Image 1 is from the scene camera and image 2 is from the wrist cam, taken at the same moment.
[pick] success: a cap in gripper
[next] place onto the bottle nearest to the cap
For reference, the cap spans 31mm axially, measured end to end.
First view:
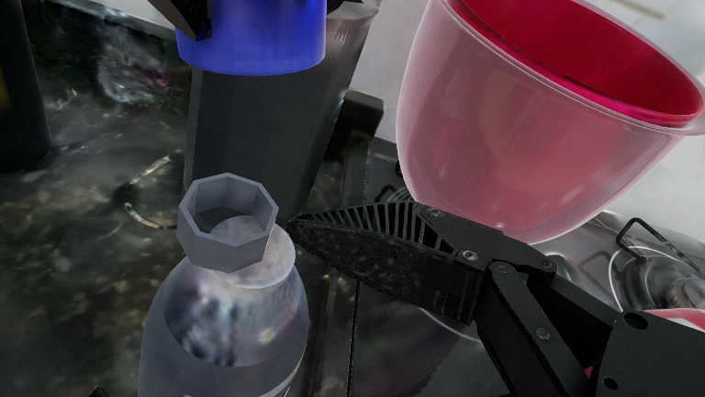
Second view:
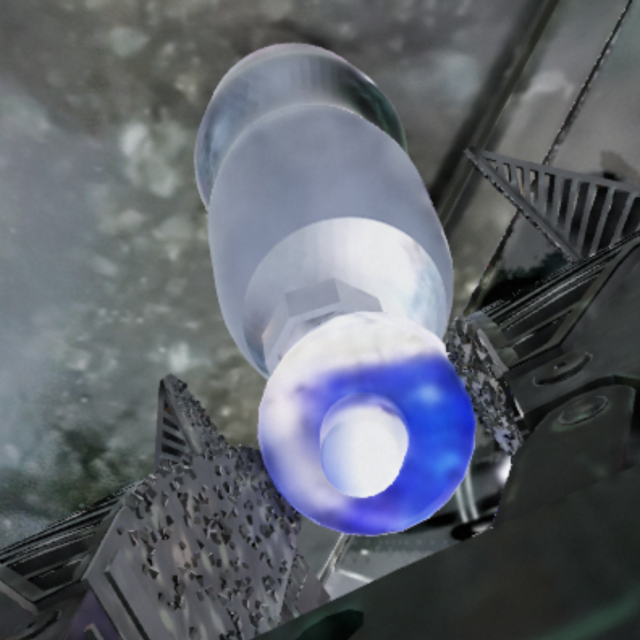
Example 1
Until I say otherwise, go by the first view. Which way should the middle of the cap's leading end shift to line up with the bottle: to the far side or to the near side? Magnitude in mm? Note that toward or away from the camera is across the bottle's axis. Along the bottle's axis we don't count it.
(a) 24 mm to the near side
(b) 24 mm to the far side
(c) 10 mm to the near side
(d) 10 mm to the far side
c
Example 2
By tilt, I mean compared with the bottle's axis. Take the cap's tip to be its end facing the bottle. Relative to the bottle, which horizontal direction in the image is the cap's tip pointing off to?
Right
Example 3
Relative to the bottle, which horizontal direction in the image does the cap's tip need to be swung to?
Left
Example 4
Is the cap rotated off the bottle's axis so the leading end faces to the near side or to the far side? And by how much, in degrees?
13 degrees to the near side
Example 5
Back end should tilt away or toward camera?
toward
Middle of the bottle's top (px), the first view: (231, 207)
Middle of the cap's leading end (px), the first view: (254, 53)
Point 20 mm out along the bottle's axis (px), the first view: (242, 148)
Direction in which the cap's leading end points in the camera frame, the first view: [-0.06, 0.83, 0.55]
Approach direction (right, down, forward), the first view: [-0.32, 0.66, 0.68]
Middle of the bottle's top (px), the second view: (334, 365)
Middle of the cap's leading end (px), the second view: (369, 411)
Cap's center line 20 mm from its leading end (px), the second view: (364, 439)
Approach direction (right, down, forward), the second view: [-0.11, -0.38, 0.92]
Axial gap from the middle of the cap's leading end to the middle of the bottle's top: 38 mm
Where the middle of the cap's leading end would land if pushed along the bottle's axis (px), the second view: (342, 314)
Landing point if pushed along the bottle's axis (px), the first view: (230, 178)
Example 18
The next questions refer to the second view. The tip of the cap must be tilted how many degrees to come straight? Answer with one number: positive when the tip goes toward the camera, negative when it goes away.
+18°
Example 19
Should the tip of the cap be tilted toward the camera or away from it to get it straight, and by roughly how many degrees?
Toward the camera, 18°
